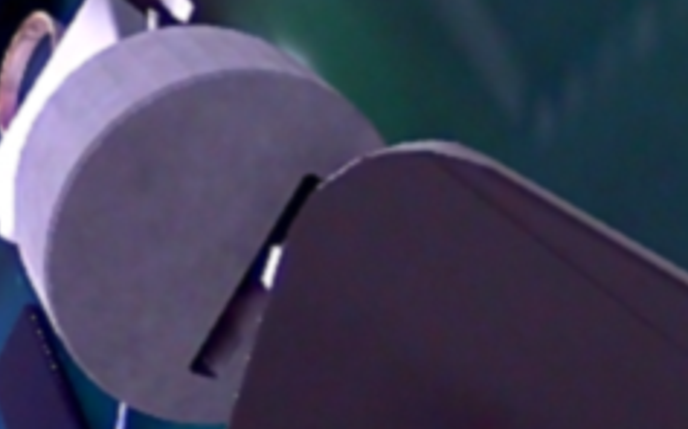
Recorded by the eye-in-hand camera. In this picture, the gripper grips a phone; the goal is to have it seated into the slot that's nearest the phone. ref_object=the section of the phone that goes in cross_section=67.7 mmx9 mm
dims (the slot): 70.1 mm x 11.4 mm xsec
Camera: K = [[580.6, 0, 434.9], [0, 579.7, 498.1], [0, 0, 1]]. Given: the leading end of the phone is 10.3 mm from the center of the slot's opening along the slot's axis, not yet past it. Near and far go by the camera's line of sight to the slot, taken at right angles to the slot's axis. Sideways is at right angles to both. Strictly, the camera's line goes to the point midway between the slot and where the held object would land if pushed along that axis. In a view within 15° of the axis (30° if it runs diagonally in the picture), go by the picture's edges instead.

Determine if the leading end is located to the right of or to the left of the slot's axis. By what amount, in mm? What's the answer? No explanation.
7.7 mm right
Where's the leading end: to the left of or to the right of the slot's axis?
right
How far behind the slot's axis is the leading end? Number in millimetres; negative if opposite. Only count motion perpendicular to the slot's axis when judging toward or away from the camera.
-10.0
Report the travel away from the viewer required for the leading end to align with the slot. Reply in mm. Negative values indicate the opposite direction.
10.0
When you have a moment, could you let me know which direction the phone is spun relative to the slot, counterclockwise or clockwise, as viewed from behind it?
Counterclockwise
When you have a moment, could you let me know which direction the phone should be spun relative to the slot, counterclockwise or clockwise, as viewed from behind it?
Clockwise
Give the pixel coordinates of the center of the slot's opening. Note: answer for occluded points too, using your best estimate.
(258, 284)
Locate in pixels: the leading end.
(275, 264)
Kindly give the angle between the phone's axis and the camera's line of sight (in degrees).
39
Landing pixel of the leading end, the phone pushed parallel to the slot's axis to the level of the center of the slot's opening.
(259, 244)
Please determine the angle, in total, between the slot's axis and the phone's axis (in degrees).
1
